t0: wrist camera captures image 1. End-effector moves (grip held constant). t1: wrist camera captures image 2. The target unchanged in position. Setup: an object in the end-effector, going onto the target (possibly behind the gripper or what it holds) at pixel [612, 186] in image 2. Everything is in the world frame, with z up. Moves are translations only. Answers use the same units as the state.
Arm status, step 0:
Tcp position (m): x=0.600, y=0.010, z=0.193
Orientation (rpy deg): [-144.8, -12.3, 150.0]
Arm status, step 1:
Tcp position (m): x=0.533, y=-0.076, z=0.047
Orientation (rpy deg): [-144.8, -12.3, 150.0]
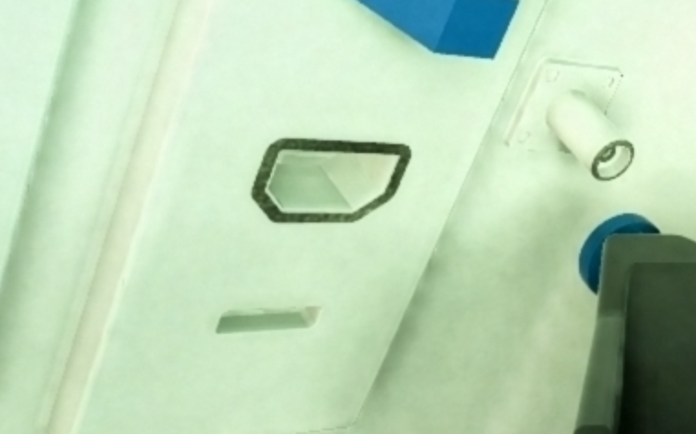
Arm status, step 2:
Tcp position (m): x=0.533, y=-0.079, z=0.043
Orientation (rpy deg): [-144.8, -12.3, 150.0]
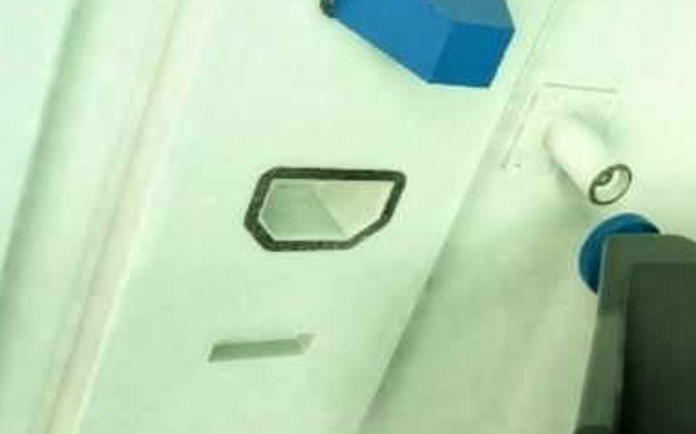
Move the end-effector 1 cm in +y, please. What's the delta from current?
x=0.000, y=0.010, z=0.000

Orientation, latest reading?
[-144.8, -12.3, 150.0]

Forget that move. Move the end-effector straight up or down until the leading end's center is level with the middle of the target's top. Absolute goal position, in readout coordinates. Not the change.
x=0.533, y=-0.079, z=0.033

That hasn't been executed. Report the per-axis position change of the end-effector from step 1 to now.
x=0.000, y=-0.003, z=-0.004
